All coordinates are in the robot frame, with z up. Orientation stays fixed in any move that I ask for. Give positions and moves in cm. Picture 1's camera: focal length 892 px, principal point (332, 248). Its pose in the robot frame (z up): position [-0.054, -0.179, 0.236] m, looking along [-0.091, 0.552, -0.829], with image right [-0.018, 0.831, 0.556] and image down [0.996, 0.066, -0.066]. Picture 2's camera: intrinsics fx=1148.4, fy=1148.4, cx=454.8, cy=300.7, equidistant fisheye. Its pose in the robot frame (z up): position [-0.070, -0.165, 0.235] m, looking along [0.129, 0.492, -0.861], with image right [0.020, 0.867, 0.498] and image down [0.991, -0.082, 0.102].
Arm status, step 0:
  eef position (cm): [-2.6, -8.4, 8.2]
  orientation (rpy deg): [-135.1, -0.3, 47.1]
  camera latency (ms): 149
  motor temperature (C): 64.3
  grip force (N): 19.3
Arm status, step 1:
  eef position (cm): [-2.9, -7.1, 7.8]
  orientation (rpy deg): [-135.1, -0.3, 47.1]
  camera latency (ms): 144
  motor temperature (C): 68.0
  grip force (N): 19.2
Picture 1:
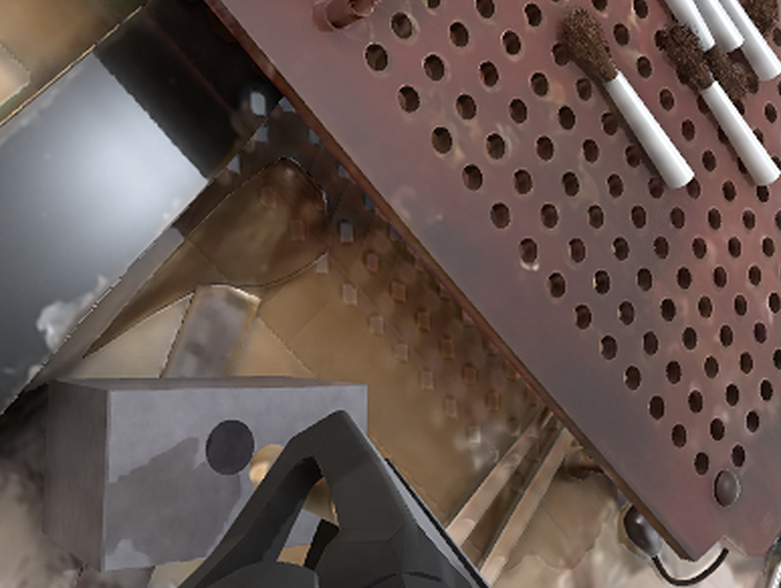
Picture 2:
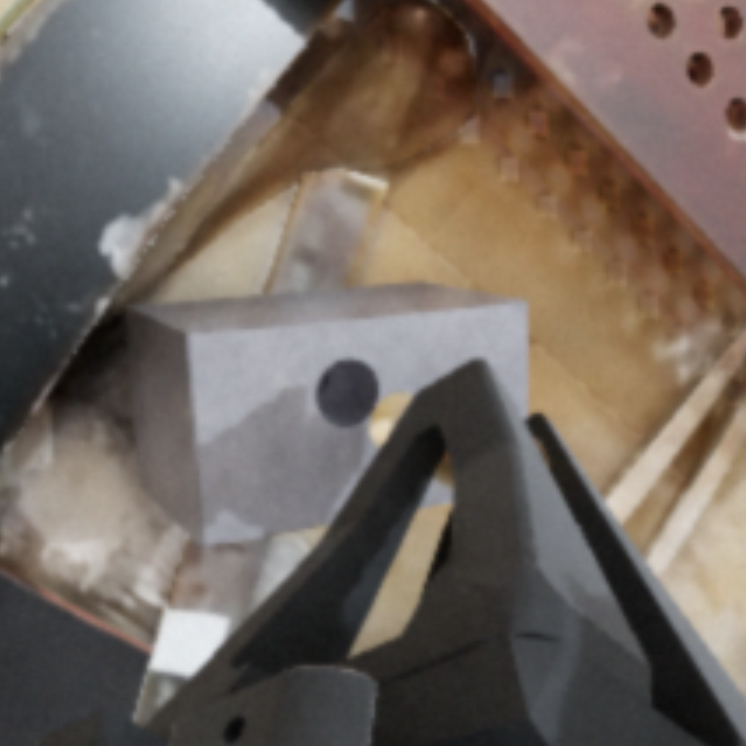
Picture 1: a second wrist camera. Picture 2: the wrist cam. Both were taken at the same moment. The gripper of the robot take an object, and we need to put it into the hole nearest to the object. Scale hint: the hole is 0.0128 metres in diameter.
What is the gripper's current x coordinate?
-2.9

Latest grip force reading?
19.2 N

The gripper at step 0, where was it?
[-2.6, -8.4, 8.2]

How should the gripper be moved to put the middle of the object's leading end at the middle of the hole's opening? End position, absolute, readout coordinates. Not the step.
[-3.2, -7.4, 6.4]
